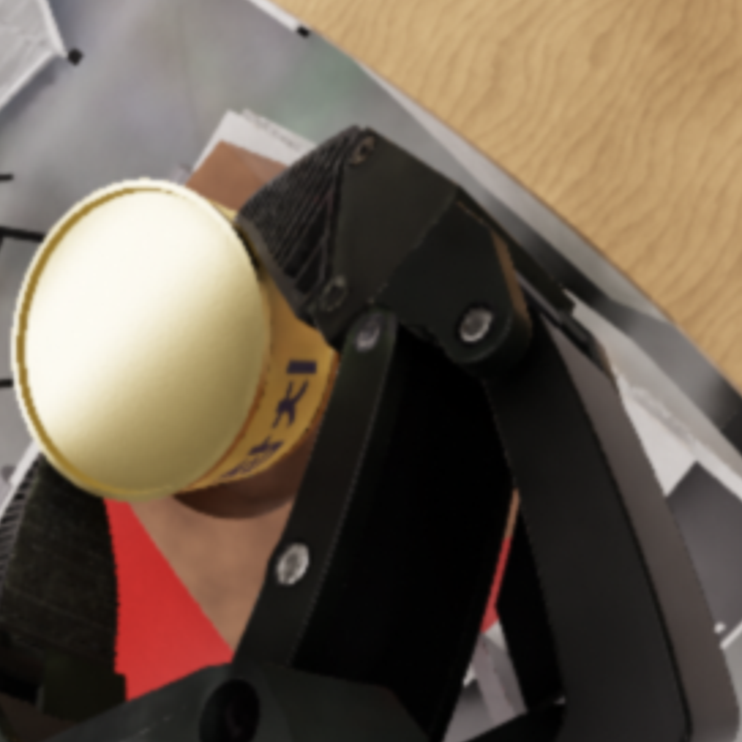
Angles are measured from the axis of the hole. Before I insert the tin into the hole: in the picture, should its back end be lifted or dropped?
Dropped
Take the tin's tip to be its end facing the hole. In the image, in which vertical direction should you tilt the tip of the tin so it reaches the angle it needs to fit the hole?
Up
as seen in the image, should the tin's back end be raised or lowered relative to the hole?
it should be lowered.
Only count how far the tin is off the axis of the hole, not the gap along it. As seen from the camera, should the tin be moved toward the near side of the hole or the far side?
far
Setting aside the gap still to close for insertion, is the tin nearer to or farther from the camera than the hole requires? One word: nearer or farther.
nearer
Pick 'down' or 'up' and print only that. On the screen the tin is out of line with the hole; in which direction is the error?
up
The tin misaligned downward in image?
No
